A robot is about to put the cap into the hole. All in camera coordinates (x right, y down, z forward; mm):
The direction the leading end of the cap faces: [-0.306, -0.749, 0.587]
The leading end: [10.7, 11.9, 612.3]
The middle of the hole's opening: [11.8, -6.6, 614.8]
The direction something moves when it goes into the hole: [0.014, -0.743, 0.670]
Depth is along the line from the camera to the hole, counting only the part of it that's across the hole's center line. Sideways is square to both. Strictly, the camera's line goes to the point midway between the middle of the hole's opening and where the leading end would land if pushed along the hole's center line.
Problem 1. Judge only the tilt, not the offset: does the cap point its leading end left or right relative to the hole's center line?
left
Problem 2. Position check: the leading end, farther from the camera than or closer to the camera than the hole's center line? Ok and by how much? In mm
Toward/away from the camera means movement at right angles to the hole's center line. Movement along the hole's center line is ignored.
farther, 11 mm
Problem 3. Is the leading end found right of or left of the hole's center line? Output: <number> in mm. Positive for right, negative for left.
-1
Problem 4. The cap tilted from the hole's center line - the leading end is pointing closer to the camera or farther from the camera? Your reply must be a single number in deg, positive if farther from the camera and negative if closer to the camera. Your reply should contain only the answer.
-4
